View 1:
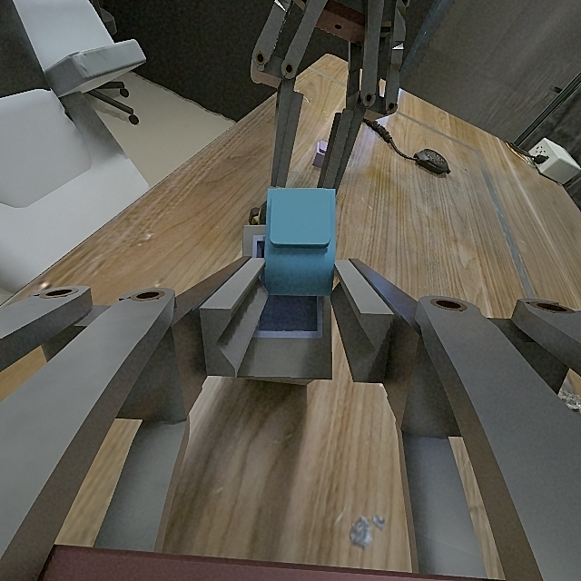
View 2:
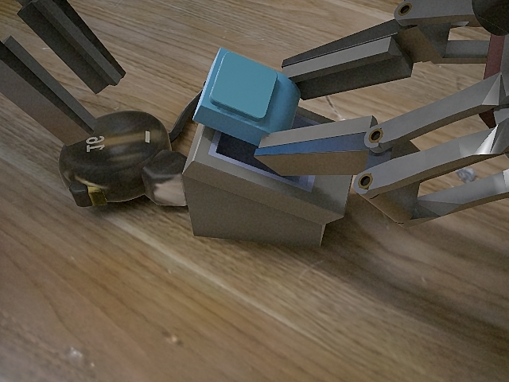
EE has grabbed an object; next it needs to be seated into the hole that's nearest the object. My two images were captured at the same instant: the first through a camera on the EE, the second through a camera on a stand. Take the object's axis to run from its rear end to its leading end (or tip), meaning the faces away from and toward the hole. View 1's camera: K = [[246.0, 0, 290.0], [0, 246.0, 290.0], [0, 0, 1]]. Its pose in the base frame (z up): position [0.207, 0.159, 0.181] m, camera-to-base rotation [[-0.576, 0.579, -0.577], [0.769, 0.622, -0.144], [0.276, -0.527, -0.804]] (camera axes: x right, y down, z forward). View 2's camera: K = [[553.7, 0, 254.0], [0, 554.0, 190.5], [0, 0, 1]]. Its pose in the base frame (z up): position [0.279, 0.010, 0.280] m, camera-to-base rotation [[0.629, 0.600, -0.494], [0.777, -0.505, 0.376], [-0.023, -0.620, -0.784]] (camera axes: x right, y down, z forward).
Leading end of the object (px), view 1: (300, 250)
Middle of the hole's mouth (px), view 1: (286, 284)
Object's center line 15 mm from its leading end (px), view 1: (300, 240)
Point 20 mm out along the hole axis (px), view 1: (282, 277)
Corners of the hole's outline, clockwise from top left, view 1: (256, 240), (317, 240), (318, 331), (253, 330)
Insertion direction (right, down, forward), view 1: [0.06, 0.15, 0.99]
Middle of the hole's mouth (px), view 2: (270, 139)
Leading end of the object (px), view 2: (246, 110)
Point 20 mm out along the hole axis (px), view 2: (284, 126)
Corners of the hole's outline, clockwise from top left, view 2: (234, 92), (321, 127), (306, 186), (215, 152)
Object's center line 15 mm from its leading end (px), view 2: (255, 98)
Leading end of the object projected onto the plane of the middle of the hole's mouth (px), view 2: (243, 114)
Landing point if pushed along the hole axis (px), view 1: (300, 254)
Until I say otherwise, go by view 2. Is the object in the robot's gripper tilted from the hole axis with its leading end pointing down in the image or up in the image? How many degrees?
1° down
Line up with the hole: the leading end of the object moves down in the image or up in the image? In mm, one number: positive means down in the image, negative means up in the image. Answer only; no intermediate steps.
11.8
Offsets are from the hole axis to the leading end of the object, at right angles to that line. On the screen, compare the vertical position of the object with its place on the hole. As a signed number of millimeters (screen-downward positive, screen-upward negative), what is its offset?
-11.8 mm
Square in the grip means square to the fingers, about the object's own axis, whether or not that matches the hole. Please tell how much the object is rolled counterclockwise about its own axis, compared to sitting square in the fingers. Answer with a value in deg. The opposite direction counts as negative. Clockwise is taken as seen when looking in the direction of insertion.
0
